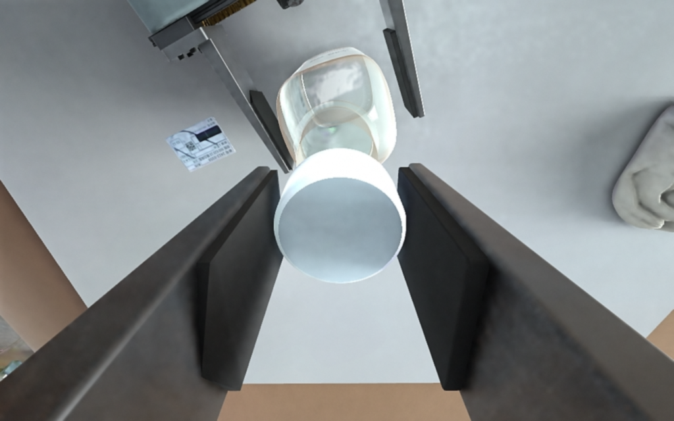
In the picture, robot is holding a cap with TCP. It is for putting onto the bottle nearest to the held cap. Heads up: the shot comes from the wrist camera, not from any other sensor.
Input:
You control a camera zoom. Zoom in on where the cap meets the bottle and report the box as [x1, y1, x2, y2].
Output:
[250, 100, 460, 310]
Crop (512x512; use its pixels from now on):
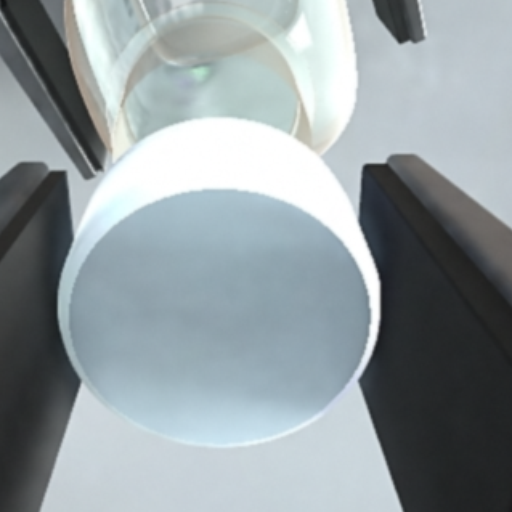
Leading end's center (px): (219, 248)
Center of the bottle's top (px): (212, 152)
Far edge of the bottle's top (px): (215, 240)
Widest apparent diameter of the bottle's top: 201 px
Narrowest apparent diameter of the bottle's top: 186 px
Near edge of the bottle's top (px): (209, 50)
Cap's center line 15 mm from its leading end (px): (219, 304)
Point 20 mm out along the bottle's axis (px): (213, 208)
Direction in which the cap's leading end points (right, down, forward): [0.01, -0.47, 0.88]
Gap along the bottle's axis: 23.1 mm
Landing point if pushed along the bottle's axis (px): (216, 179)
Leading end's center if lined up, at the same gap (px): (214, 218)
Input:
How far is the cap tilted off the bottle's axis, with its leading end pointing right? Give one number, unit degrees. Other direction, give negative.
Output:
1
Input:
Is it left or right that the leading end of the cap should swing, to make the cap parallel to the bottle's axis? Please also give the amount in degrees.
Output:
1° left
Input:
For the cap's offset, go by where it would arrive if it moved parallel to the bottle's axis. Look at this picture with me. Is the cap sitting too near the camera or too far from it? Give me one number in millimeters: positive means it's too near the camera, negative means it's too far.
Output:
-4.7 mm
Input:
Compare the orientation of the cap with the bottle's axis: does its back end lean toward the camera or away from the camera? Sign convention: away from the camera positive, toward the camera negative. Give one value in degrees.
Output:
-4
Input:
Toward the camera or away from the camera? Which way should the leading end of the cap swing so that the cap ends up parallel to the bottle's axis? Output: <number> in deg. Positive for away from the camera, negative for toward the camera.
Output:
-4
